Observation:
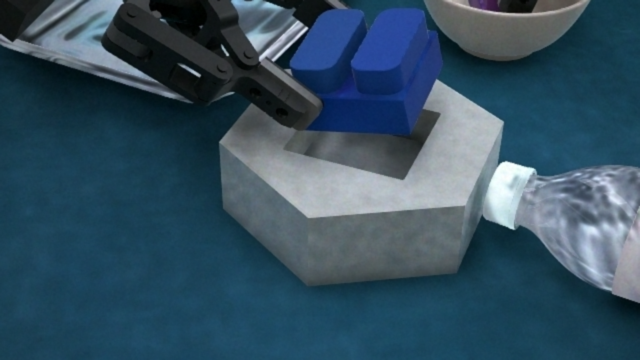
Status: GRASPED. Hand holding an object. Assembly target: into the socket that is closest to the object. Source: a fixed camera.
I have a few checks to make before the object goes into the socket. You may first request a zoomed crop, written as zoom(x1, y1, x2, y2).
zoom(190, 0, 480, 290)
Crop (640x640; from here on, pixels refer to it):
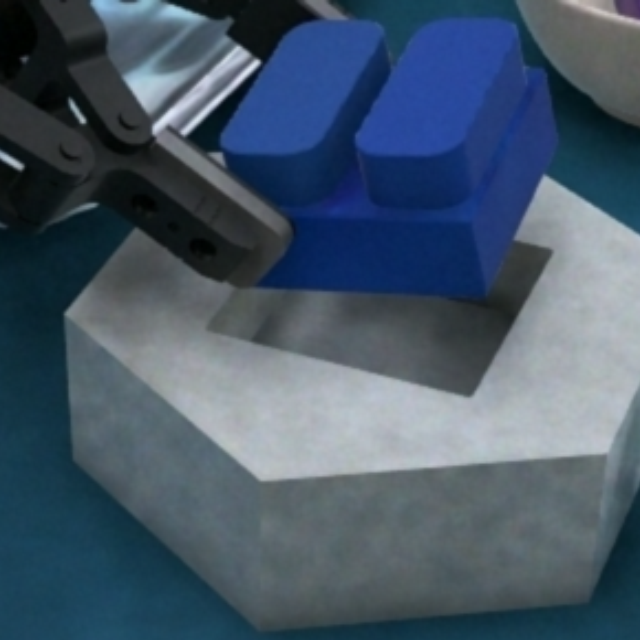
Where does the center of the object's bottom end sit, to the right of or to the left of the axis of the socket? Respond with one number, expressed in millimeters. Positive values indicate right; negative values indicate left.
+2.8
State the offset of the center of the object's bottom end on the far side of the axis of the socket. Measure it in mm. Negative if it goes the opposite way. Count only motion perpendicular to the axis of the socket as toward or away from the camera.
+5.8
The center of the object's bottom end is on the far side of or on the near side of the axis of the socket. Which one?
Far side
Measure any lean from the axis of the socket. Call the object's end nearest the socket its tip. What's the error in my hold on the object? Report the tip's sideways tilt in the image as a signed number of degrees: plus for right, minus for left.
13°
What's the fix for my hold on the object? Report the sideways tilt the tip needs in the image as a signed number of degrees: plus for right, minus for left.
-13°
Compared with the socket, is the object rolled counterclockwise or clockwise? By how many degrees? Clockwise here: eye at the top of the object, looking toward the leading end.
1° counterclockwise
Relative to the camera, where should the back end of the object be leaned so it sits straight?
Away from the camera
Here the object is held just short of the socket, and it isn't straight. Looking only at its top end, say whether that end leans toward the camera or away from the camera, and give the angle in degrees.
Toward the camera, 2°
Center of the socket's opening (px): (383, 288)
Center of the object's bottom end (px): (399, 216)
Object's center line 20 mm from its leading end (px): (382, 145)
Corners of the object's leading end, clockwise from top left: (320, 139), (560, 145), (487, 303), (233, 289)
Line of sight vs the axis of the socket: 55°
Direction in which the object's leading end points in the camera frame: [0.22, 0.76, 0.62]
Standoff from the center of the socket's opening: 16.9 mm
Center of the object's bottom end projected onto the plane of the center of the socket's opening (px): (396, 275)
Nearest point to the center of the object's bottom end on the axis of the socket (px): (386, 229)
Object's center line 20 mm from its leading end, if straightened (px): (402, 143)
